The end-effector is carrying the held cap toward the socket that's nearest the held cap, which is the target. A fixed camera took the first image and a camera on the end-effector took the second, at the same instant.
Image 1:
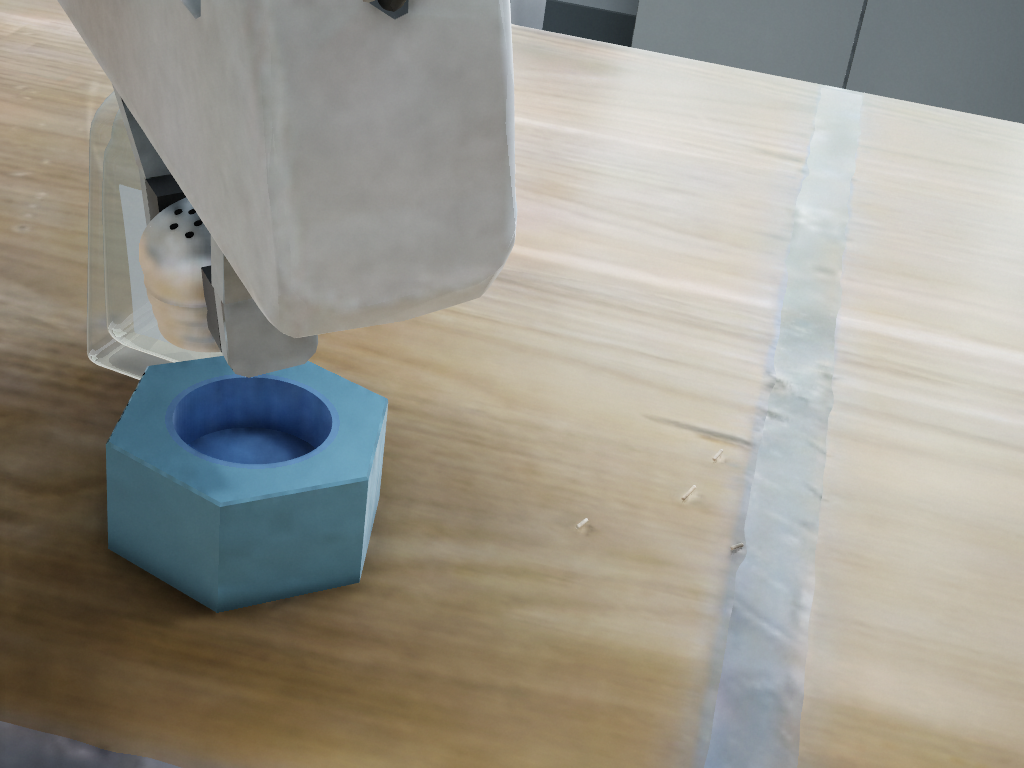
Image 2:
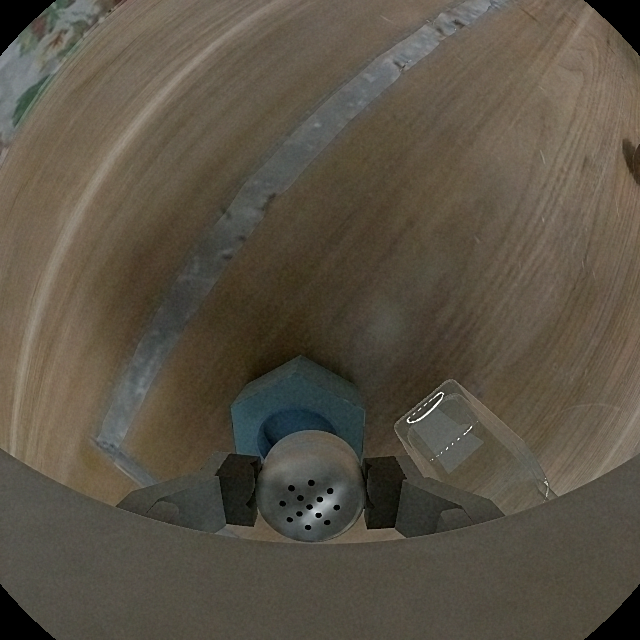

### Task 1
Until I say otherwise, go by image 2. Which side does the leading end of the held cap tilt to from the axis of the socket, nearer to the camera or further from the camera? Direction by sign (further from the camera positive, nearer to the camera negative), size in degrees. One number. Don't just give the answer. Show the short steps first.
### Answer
If it were straight, the held cap would be seen about 38° from end-on
It's seen about 22° from end-on
Its tail end leans 38 - 22 = 16° nearer to the camera, so its leading end points further from the camera
=> 16
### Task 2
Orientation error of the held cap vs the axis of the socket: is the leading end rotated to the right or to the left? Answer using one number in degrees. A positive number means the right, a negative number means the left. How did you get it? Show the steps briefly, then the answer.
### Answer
Leading end at [312, 476]
20 mm back along its center line: [309, 502]
If it were straight, that would be at [309, 518]
The difference has a component of 1.9 px to the left
At about 3.73 px/mm, that's 1.9 / 3.73 = 0.5 mm
Its tail end leans asin(0.5 / 20) = 1° that way, so its leading end points to the right
=> 1
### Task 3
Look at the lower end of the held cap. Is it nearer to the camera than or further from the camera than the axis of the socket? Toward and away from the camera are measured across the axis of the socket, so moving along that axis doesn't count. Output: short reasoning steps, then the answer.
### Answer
Image 2: leading end at [312, 476], socket at [297, 444]
Image 1: leading end at [234, 304], socket at [253, 418]
Let g be the gap along the axis, d the offset away from image 2's camera, and s the offset to the right in image 2
s ≈ 6.6 mm
In image 2 it looks 10.2 mm out along the axis: 0.54 g + 0.84 d - 0.04 s = 10.2
In image 1 it looks 23.8 mm out along the axis: 0.83 g + 0.13 d + 0.54 s = 23.8
Solving: g = 24.9 mm, d = -3.6 mm
=> nearer
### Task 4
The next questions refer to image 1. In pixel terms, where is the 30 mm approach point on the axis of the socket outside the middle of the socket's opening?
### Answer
[258, 296]
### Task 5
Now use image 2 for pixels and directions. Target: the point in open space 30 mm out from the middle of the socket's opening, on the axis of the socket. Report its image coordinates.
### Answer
[290, 491]
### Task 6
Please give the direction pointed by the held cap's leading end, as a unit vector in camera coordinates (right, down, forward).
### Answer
[0.00, 0.16, 0.99]
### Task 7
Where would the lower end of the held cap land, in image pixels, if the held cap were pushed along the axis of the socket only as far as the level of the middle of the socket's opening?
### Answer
[314, 439]
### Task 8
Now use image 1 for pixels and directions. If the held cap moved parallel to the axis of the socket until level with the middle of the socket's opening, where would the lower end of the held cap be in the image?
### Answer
[232, 403]
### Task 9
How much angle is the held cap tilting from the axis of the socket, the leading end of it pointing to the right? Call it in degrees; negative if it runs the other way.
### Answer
15
